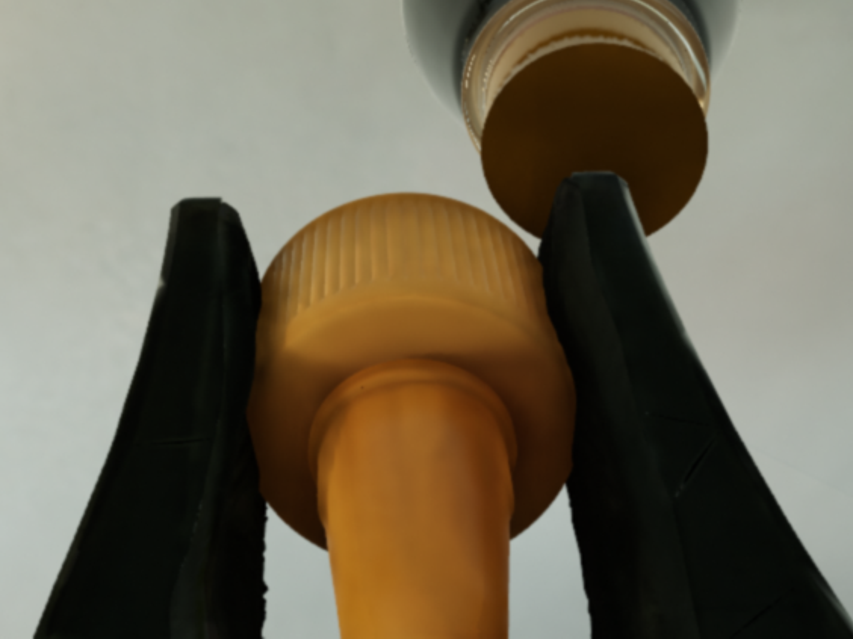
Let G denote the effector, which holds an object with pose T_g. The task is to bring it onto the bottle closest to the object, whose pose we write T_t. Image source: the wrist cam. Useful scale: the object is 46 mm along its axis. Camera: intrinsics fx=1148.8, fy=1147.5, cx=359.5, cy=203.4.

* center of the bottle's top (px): (593, 150)
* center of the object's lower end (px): (403, 327)
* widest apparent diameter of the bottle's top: 229 px
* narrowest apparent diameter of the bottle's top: 206 px
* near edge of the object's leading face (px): (401, 189)
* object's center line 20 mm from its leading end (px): (411, 446)
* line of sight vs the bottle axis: 22.2°
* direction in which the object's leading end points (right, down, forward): [0.00, -0.42, 0.91]
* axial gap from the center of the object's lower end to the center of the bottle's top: 21.3 mm
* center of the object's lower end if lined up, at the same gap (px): (606, 233)
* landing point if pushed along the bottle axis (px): (419, 235)
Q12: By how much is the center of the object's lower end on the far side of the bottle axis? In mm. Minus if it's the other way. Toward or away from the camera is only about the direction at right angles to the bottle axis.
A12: 11.2
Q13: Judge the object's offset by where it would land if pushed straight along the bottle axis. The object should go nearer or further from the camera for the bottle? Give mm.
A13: Nearer, 11.2 mm.
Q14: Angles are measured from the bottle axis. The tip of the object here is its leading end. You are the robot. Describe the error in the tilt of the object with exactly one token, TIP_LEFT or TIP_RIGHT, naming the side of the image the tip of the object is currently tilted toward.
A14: TIP_LEFT
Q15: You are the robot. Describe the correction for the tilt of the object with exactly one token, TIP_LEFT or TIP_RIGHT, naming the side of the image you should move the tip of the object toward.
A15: TIP_RIGHT
